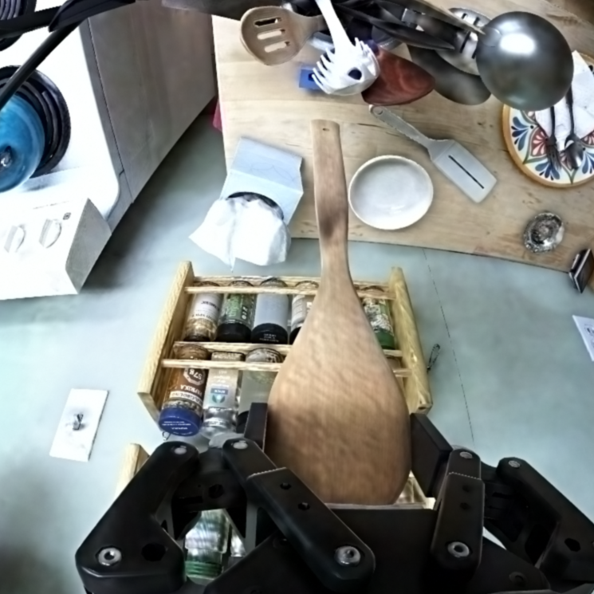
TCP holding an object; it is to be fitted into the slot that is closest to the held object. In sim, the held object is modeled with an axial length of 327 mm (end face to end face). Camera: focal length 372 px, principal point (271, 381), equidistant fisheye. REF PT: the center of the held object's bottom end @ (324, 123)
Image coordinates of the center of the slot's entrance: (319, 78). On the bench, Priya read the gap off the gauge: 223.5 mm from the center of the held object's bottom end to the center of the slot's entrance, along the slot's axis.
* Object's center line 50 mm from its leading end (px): (326, 147)
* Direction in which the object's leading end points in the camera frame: [0.07, -0.90, 0.43]
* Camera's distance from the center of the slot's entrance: 58.5 cm
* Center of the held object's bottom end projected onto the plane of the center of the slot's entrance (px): (317, 79)
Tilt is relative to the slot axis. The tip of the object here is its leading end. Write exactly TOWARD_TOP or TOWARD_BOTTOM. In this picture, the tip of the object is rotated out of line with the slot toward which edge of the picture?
TOWARD_TOP
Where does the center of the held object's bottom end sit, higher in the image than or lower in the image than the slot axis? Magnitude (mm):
Lower, 2.5 mm
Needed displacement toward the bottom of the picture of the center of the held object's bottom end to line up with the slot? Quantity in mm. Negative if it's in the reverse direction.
-2.5
